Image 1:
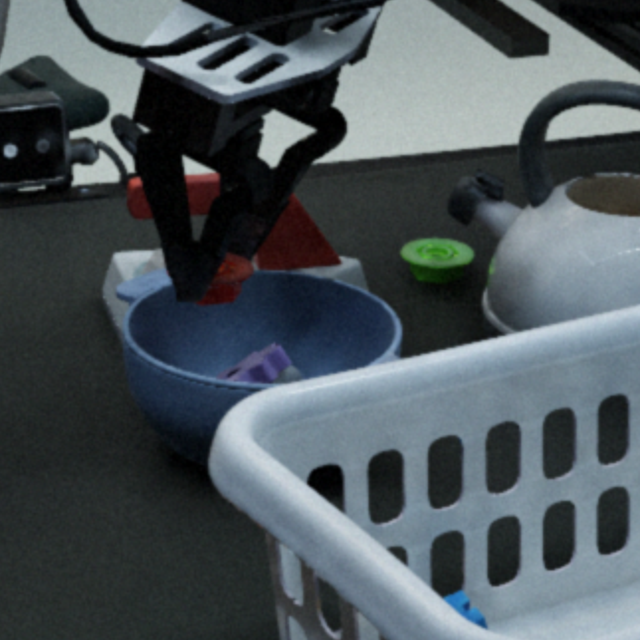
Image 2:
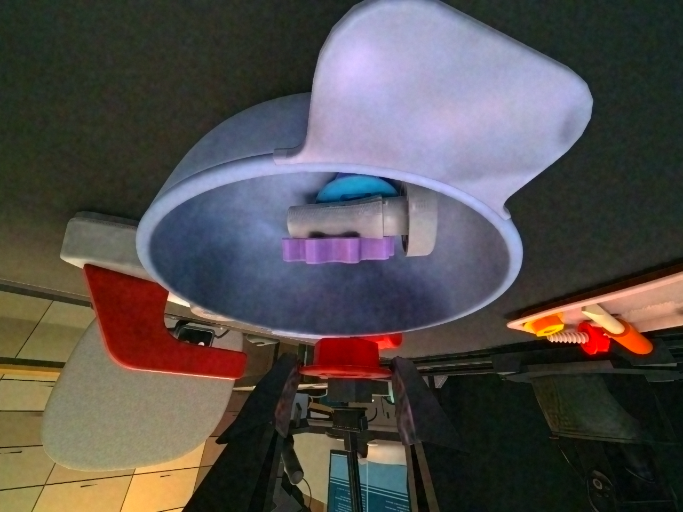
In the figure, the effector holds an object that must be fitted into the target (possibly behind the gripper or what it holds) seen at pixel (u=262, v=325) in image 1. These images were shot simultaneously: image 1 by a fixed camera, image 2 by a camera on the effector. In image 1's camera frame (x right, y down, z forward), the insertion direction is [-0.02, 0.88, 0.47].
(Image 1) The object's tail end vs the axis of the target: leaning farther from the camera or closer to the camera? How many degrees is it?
Farther, 1°
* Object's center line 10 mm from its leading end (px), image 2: (345, 369)
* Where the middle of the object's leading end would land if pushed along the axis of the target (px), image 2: (346, 315)
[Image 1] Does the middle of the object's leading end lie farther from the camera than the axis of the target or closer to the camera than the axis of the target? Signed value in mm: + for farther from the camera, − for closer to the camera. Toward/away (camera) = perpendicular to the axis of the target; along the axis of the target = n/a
5.4
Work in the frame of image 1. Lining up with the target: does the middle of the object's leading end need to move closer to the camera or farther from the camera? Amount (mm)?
Closer, 5.4 mm
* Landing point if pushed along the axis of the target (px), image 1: (210, 319)
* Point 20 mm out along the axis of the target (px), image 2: (328, 353)
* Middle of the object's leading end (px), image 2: (345, 343)
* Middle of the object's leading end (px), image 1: (210, 293)
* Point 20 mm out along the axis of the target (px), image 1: (263, 282)
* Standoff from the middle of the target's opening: 12.0 mm
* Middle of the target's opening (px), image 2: (331, 296)
